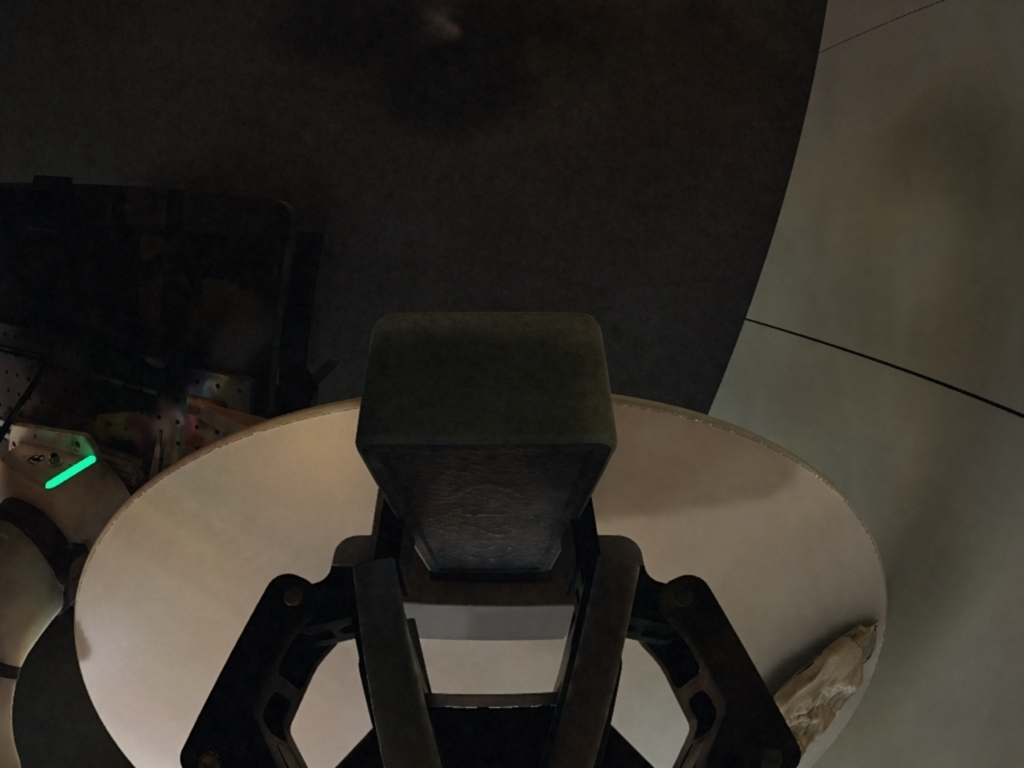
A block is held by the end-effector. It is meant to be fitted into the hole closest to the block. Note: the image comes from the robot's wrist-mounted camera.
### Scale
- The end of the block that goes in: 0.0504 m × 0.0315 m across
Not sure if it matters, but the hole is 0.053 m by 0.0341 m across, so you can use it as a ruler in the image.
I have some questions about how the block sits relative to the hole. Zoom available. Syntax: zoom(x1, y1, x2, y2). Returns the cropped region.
zoom(180, 70, 780, 670)
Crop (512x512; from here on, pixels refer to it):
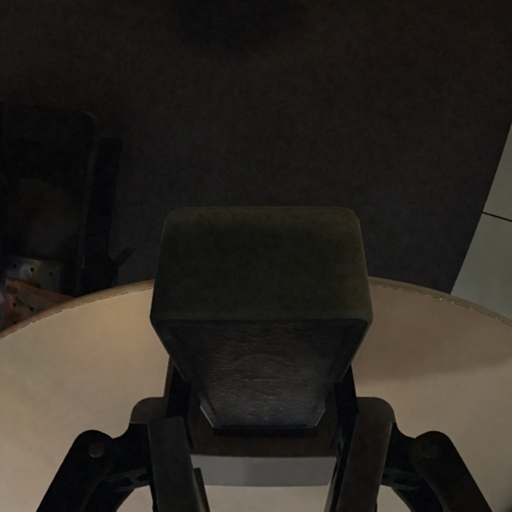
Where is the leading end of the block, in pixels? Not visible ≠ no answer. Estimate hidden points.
(264, 399)
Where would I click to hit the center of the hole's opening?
(263, 408)
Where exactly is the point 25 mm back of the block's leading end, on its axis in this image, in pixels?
(263, 385)
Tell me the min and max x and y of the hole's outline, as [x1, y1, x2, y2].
[210, 379, 317, 437]
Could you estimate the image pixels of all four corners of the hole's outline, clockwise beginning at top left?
(213, 379), (311, 381), (317, 437), (210, 435)
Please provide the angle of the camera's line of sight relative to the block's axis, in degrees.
14°
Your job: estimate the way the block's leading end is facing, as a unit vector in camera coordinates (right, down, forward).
[-0.04, 0.53, 0.84]
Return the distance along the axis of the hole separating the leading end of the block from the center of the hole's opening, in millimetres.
8.2 mm
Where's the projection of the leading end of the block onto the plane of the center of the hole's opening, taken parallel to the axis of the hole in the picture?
(262, 407)
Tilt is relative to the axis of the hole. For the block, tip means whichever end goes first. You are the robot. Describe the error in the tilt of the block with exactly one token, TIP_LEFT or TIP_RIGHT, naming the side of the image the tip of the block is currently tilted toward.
TIP_RIGHT
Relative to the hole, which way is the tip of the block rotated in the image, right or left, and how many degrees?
Right, 2 degrees
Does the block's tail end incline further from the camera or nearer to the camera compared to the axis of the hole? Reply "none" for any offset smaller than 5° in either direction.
Nearer
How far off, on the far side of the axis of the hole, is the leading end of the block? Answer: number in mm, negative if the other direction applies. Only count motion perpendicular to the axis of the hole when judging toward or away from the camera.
0.1
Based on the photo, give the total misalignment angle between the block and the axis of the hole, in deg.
18°
